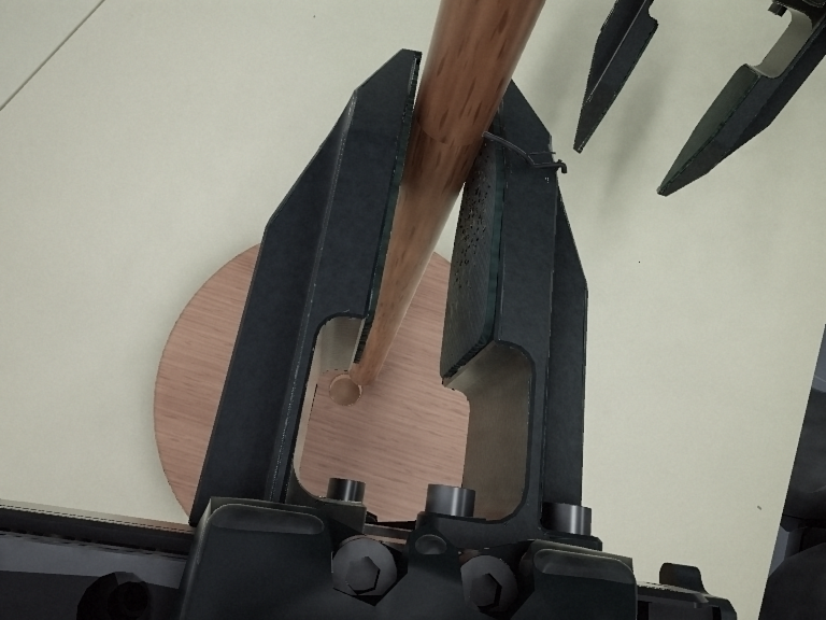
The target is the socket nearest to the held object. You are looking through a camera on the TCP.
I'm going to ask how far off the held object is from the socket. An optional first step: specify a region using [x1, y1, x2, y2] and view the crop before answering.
[300, 300, 410, 410]
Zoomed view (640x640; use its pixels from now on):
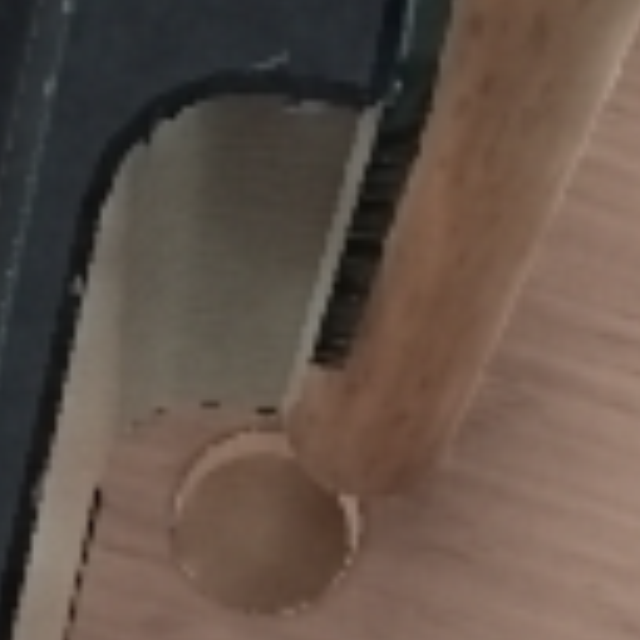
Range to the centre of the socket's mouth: 22.5 cm

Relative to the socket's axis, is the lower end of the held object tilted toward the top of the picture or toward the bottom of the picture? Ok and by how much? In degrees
4.5 degrees down

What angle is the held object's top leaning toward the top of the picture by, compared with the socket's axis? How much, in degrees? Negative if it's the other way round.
+4.5
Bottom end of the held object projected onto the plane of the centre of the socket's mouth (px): x=366, y=420
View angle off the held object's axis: 15.8 degrees

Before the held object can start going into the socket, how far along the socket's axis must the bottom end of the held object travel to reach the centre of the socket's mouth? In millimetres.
Hard to tell when looking along the axis: about 0 to 8 mm. A look from the side would settle it.
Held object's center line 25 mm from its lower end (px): x=405, y=311

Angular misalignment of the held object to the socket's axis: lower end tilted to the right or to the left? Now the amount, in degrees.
1.4 degrees left

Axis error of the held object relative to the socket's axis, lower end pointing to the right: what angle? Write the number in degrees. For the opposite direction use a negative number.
-1.4
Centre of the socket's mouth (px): x=267, y=519
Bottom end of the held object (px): x=368, y=416

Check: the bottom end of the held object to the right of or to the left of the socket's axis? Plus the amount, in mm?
6.6 mm right

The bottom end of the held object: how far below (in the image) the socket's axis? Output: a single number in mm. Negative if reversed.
-7.0

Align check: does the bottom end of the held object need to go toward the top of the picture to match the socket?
No
